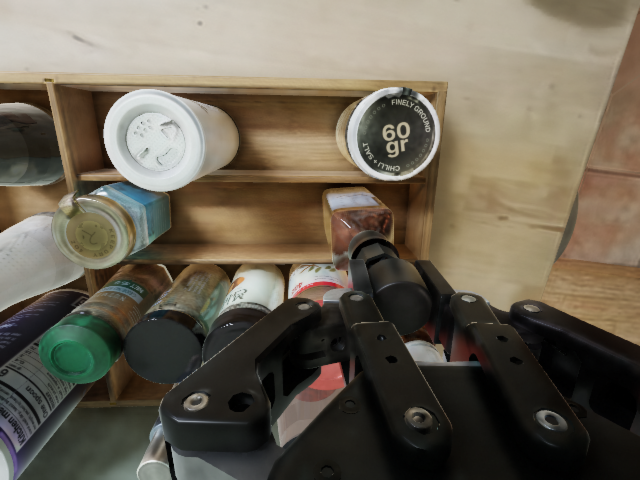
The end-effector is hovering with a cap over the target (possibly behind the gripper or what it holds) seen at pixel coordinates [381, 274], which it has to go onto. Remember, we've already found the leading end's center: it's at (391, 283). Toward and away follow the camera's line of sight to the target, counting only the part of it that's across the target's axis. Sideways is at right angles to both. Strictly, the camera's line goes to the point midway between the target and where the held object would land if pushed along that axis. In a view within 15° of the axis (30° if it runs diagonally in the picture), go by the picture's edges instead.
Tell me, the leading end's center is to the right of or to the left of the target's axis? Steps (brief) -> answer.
Leading end at (391, 283), target at (381, 274)
Gap along the axis ≈ 8.7 mm
Pushed straight on, it lands at (386, 275)
Its miss has a component of 3.8 px to the right
Scale that way ≈ 2.11 px/mm
Offset = 3.8 / 2.11 = 1.8 mm
Final answer: right
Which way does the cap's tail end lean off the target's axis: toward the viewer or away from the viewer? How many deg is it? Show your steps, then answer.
If it were straight, the cap would be seen about 28° from end-on
It's seen about 34° from end-on
Its tail end leans 34 - 28 = 6° away from the viewer, so its leading end points toward the viewer
Final answer: away, 6°
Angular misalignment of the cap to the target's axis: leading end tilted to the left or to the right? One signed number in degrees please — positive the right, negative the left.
+7
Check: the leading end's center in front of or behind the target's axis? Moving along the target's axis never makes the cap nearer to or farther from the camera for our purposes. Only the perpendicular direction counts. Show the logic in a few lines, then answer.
Leading end at (391, 283), target at (381, 274)
Gap along the axis ≈ 8.7 mm
Pushed straight on, it lands at (386, 275)
Its miss has a component of 3.6 px away from the viewer
Scale that way ≈ 1.9 px/mm
Offset = 3.6 / 1.9 = 1.9 mm
Final answer: behind
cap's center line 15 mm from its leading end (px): (398, 302)
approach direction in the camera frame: [-0.05, -0.30, 0.95]
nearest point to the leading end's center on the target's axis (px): (385, 282)
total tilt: 9°
